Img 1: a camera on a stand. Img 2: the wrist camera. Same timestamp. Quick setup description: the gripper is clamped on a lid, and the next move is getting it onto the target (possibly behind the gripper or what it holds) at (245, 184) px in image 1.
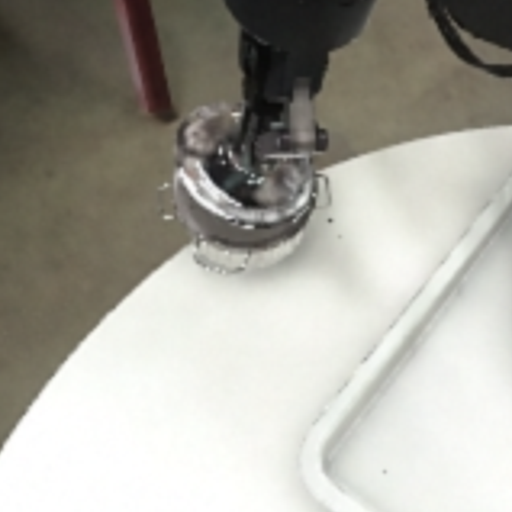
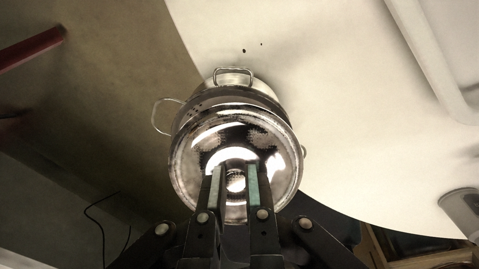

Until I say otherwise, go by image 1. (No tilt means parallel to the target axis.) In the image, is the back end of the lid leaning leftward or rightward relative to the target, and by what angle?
Rightward, 21°
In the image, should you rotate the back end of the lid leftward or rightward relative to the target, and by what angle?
Leftward, 21°
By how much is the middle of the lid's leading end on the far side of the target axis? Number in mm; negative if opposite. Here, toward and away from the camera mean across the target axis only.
-4
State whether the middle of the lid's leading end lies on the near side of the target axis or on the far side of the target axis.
near side
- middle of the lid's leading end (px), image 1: (246, 164)
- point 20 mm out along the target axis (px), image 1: (244, 166)
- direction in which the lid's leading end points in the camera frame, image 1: [-0.40, 0.41, 0.82]
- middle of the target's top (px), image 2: (232, 144)
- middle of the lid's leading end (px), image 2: (235, 169)
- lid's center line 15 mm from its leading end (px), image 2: (235, 179)
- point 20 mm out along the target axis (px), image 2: (230, 161)
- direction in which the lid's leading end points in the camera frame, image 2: [0.01, -0.32, 0.95]
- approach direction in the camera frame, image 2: [0.03, -0.63, 0.77]
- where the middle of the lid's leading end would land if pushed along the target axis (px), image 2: (237, 142)
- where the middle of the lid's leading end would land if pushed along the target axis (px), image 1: (248, 188)
